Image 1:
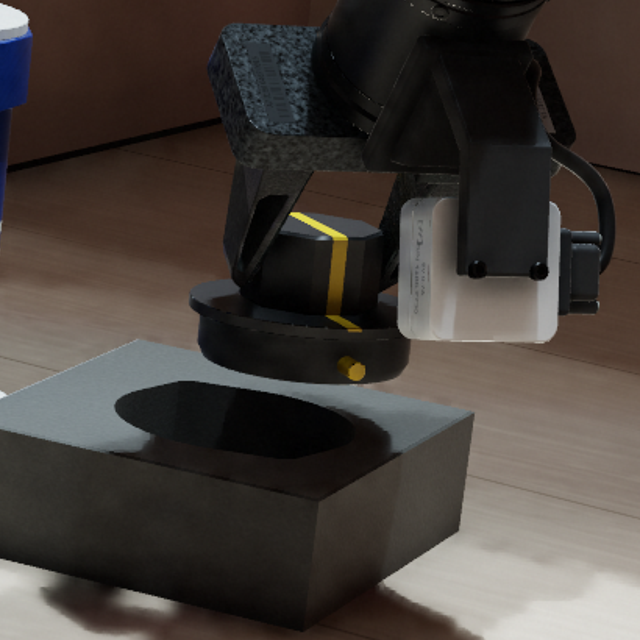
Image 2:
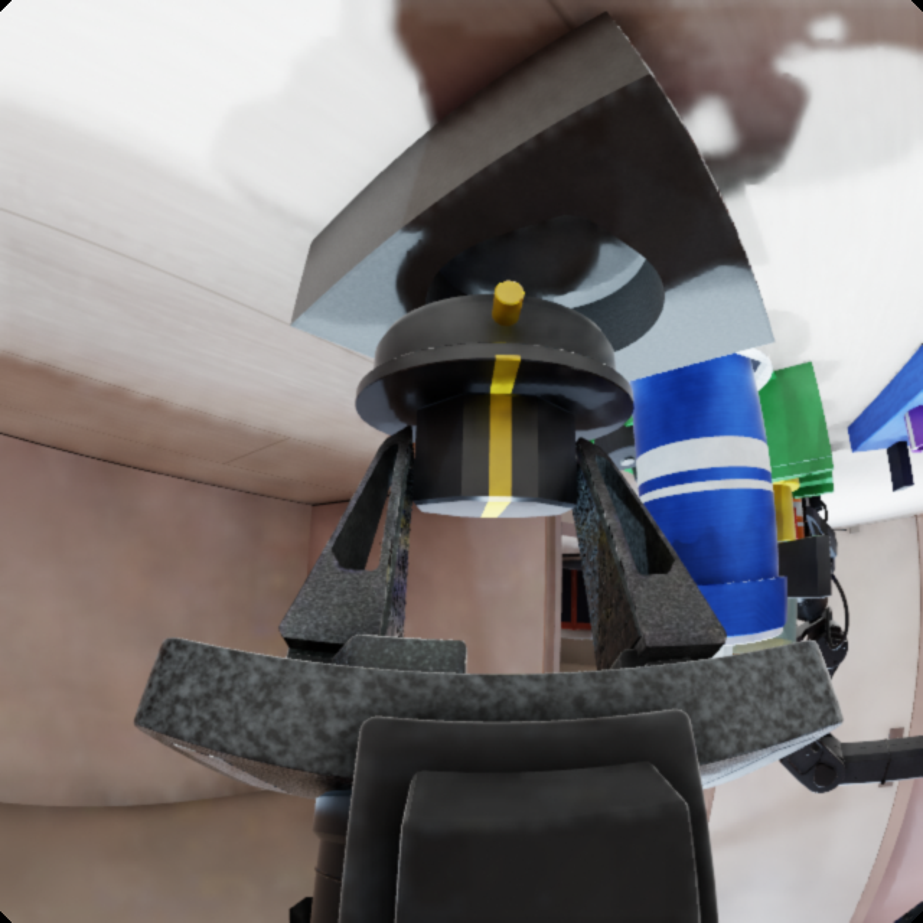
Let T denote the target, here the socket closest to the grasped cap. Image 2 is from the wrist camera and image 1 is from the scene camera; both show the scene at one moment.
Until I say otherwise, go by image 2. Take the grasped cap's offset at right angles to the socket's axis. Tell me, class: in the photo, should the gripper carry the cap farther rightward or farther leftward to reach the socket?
It should carry it farther rightward.

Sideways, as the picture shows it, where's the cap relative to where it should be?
Too far left

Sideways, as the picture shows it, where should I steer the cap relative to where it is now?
Further right

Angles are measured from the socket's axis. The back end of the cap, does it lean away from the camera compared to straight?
Yes

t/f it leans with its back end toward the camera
false

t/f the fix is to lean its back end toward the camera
true

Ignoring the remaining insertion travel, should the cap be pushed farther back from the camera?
Yes.
